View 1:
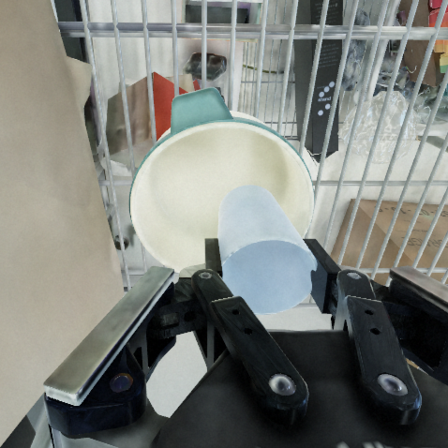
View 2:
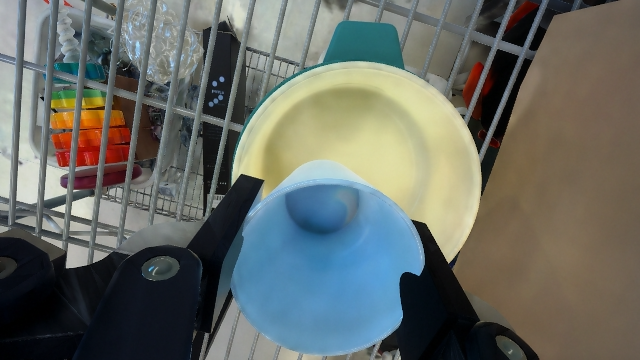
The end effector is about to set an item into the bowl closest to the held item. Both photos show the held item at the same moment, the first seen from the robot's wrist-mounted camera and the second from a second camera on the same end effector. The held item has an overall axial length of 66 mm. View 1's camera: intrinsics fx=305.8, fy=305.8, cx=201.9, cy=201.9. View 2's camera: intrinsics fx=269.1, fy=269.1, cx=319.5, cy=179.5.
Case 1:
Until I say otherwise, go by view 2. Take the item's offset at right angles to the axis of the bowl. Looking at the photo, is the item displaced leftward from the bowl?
Yes

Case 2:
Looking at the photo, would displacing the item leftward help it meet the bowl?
No
